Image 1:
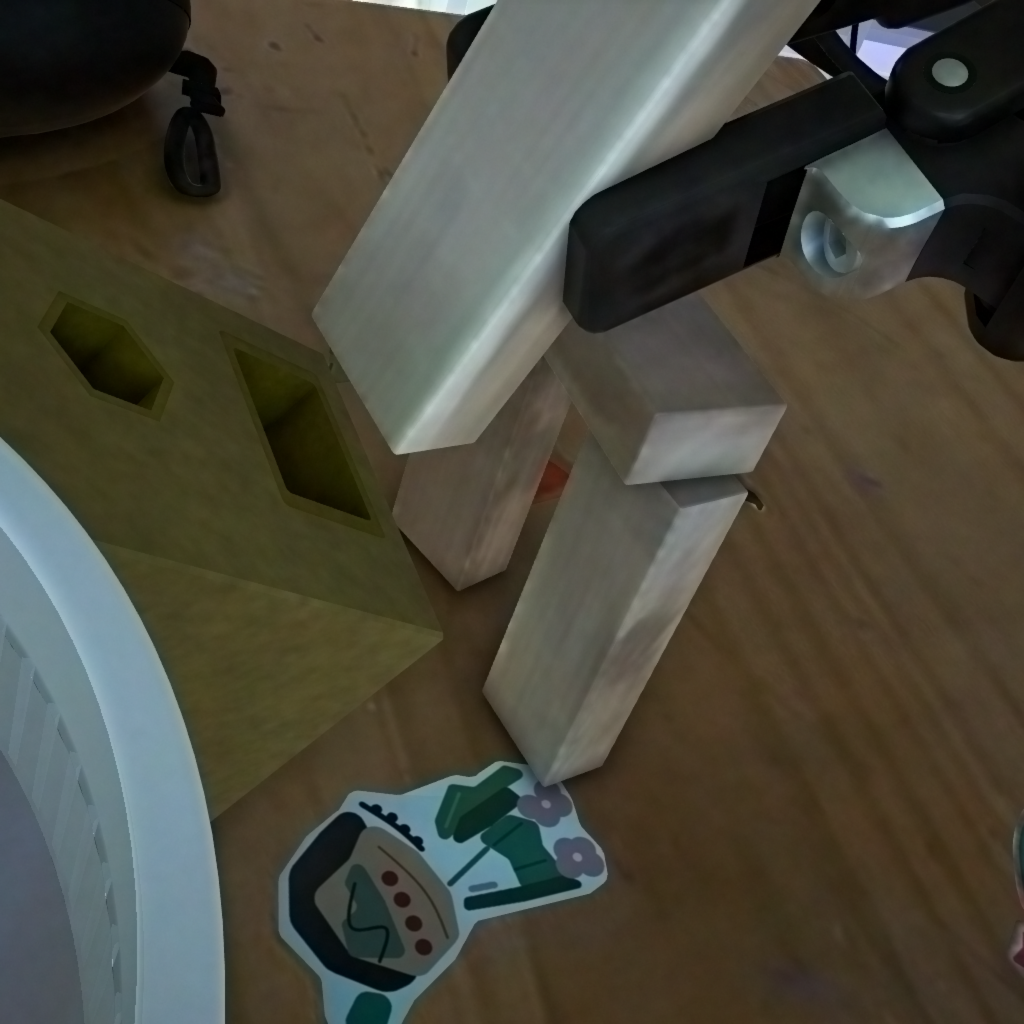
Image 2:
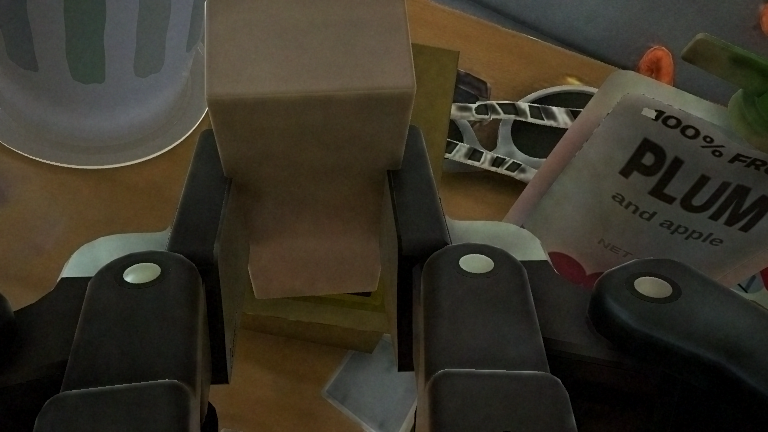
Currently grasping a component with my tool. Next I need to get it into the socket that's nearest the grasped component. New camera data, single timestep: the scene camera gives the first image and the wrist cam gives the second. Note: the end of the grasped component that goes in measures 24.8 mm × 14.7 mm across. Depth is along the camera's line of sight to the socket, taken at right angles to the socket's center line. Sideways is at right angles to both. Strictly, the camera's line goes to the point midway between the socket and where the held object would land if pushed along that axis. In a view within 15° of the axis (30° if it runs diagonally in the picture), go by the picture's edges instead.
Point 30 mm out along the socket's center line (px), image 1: [452, 296]
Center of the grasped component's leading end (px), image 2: [314, 262]
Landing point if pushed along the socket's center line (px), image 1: [312, 451]

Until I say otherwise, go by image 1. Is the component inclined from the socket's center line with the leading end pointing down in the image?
Yes

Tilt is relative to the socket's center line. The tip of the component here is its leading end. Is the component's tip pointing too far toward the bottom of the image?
Yes
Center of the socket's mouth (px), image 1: [302, 433]

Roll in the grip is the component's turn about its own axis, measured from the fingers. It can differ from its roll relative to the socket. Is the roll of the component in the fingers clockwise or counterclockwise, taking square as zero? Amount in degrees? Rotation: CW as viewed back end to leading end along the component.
Counterclockwise, 2.5 degrees

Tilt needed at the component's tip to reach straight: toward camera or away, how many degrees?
Toward, 18.5°

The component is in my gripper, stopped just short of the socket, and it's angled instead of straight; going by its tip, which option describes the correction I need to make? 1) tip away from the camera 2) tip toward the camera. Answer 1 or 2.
2
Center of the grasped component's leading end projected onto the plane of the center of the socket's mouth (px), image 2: [314, 261]
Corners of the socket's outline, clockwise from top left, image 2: [274, 213], [392, 231], [381, 305], [262, 287]
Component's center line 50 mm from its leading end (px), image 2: [311, 144]
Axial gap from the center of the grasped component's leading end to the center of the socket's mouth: 16 mm
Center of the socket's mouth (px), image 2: [328, 259]
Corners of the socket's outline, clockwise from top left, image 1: [231, 346], [314, 383], [372, 521], [287, 492]
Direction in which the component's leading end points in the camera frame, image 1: [-0.50, 0.58, 0.64]
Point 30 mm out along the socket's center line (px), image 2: [331, 260]
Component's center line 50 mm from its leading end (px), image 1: [588, 92]
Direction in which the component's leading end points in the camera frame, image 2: [-0.07, 0.41, 0.91]
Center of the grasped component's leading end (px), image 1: [392, 380]

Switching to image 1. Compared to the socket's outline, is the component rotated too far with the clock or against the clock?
against

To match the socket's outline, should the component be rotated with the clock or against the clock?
with

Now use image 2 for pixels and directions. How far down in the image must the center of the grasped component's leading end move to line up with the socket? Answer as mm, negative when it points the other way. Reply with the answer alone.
0

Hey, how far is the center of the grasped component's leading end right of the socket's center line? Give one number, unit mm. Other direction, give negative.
-3

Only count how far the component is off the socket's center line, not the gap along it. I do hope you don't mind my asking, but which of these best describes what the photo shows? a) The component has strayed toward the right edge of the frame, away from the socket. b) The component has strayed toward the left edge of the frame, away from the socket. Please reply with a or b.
b
